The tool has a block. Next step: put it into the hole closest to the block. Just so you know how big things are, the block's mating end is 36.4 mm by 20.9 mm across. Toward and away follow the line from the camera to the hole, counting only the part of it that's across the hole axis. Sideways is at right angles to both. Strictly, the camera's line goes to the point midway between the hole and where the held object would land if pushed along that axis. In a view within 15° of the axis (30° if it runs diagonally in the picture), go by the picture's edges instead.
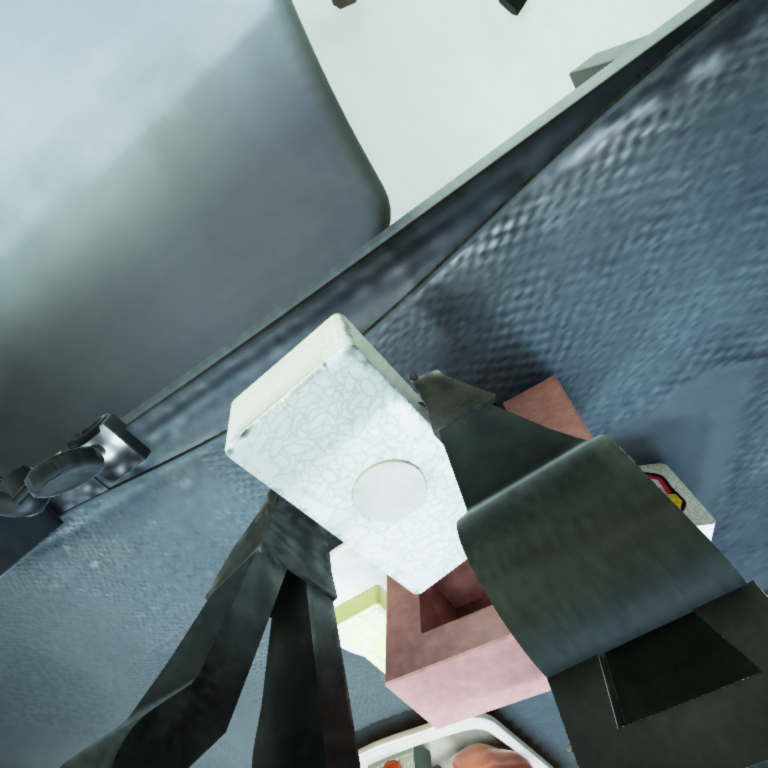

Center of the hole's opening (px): [473, 575]
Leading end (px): [455, 532]
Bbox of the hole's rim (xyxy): [417, 520, 543, 634]
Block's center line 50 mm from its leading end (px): [340, 432]
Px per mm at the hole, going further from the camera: 2.6
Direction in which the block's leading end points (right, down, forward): [0.63, 0.63, 0.46]
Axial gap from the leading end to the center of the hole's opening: 13.4 mm
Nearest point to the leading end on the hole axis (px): [449, 548]
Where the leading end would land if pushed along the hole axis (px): [478, 559]
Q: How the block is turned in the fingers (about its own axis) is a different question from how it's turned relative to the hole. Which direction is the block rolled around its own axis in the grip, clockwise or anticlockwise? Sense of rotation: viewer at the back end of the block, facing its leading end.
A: Anticlockwise
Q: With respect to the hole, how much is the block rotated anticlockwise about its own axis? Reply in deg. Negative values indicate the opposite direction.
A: 11.3
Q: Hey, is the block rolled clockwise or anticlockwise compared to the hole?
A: Anticlockwise
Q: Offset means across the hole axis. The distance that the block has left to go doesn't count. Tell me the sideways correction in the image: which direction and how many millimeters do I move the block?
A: Left, 4.3 mm
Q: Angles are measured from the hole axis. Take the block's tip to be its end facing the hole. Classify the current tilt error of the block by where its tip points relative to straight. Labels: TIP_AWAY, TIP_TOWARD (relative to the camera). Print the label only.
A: TIP_AWAY
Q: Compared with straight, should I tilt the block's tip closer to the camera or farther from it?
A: Closer to the camera.
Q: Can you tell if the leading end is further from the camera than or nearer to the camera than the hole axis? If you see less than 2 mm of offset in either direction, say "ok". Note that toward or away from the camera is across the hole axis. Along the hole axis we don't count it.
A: Further
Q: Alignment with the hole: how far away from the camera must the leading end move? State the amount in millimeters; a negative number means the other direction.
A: -3.3
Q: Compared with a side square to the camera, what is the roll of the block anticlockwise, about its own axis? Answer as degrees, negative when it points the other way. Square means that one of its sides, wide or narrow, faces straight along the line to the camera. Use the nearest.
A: -18.4
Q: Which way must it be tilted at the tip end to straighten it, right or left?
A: left
